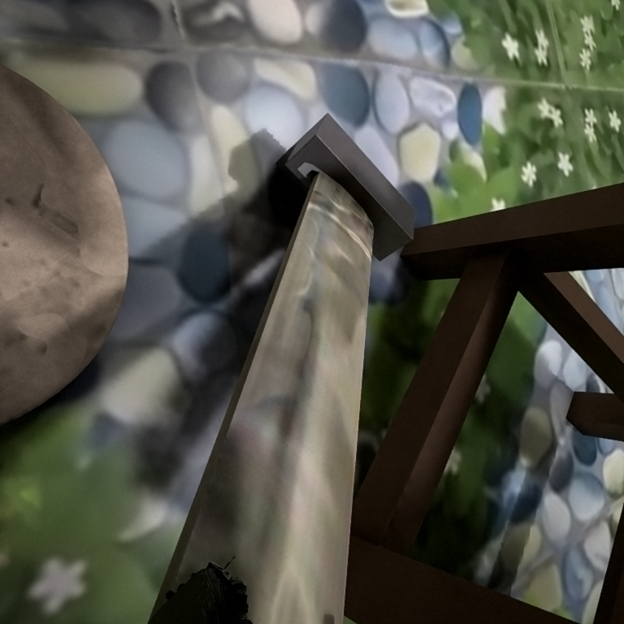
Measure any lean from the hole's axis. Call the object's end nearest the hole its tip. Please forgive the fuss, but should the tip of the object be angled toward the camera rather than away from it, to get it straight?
Yes
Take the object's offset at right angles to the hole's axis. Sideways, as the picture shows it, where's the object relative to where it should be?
Too far right
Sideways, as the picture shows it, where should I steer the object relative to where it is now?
Further left
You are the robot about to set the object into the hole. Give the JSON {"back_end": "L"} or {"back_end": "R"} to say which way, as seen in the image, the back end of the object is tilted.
{"back_end": "R"}
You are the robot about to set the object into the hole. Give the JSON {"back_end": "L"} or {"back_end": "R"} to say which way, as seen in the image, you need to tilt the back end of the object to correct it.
{"back_end": "L"}
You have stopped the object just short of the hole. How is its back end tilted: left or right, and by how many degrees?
Right, 2°
